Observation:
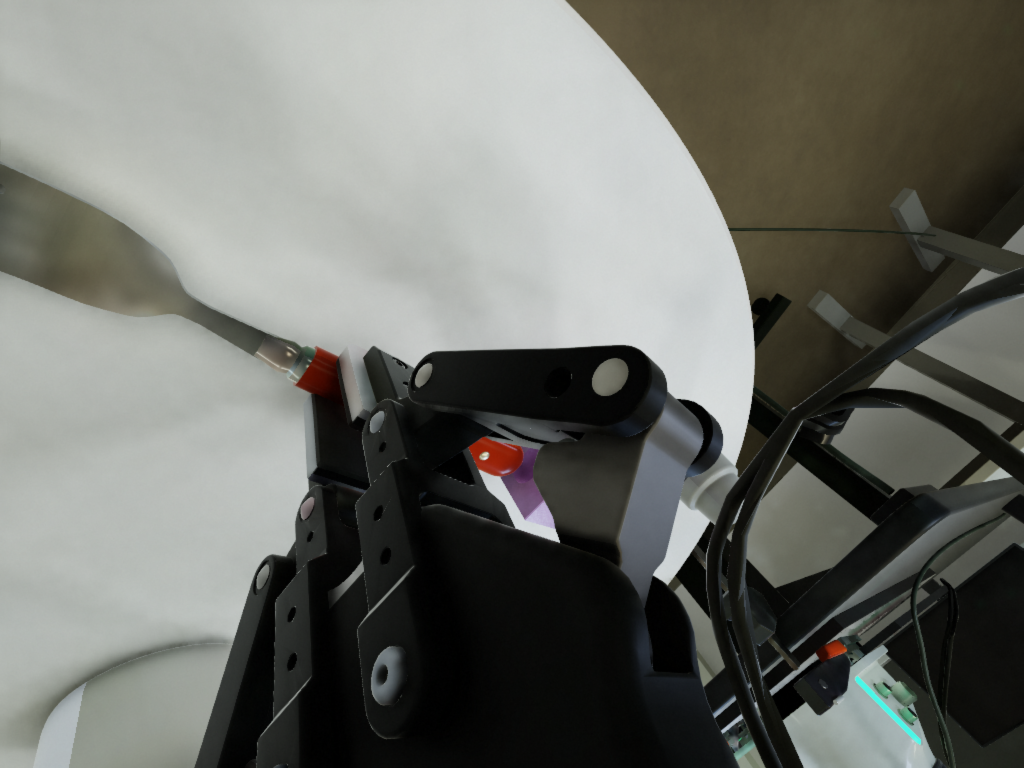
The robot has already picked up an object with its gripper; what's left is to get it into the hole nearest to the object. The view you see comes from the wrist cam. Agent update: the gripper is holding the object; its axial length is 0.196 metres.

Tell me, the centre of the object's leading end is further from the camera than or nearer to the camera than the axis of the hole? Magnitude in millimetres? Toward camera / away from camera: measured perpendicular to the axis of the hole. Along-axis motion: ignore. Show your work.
Leading end at (517, 464), hole at (531, 462)
Gap along the axis ≈ 2.4 mm
Pushed straight in, it lands at (521, 465)
Its miss has a component of 8.2 px further from the camera
Scale that way ≈ 1.9 px/mm
Offset = 8.2 / 1.9 = 4.3 mm
So: Further, 4.3 mm
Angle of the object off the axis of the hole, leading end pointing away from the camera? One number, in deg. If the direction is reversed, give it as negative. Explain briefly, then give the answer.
If it were straight, the object would be seen about 40° from end-on
It's seen about 51° from end-on
Its back end leans 51 - 40 = 11° further from the camera, so its leading end points nearer to the camera
So: -11
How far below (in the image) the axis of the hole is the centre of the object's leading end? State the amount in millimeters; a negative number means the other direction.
2.8
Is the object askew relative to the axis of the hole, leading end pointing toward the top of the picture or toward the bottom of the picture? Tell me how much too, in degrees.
Down, 1°
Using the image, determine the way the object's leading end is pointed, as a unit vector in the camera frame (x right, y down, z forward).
[0.71, 0.42, 0.56]
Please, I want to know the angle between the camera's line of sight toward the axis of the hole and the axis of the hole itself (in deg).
38°
